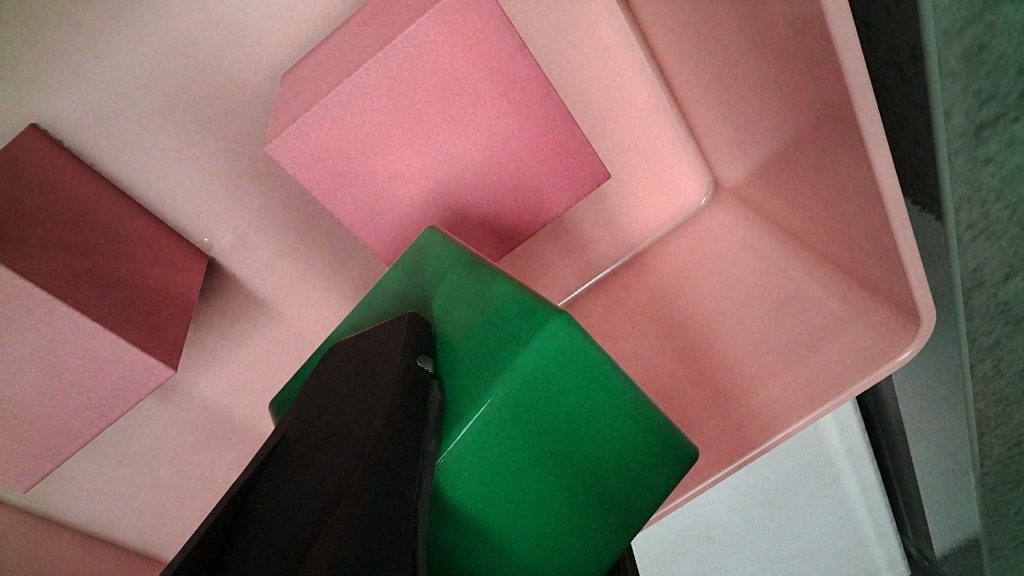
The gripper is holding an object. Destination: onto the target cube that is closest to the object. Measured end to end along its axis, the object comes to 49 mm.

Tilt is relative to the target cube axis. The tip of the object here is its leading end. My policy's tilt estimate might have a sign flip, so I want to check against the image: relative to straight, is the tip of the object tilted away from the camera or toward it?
The tip is tilted away from the camera.
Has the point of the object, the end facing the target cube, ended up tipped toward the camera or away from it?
Away from it
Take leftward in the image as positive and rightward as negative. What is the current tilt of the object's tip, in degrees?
17°
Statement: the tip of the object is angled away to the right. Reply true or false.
false
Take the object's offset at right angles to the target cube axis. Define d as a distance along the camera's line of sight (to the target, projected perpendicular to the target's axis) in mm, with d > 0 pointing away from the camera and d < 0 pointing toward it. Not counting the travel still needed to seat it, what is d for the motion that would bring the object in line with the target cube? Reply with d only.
-29.7
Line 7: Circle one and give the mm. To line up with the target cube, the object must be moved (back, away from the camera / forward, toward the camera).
Forward, toward the camera, 29.7 mm
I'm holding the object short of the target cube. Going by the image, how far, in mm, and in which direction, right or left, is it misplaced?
18.7 mm, left
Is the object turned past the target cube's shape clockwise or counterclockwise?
counterclockwise
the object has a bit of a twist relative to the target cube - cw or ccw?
ccw
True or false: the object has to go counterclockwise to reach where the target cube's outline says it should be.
False.
